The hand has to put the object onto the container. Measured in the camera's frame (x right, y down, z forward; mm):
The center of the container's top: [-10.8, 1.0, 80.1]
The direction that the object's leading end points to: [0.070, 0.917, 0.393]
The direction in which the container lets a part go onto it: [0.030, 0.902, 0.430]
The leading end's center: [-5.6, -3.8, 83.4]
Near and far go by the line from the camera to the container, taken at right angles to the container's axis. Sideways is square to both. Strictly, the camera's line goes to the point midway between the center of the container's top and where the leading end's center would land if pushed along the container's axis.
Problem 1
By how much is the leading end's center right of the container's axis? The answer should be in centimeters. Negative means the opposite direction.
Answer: 0.59
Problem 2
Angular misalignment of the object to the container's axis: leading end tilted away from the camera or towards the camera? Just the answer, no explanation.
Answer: Towards
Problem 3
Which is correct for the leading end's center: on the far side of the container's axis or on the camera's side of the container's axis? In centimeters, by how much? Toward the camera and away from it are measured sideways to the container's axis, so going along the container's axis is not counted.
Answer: Far side, 0.43 cm
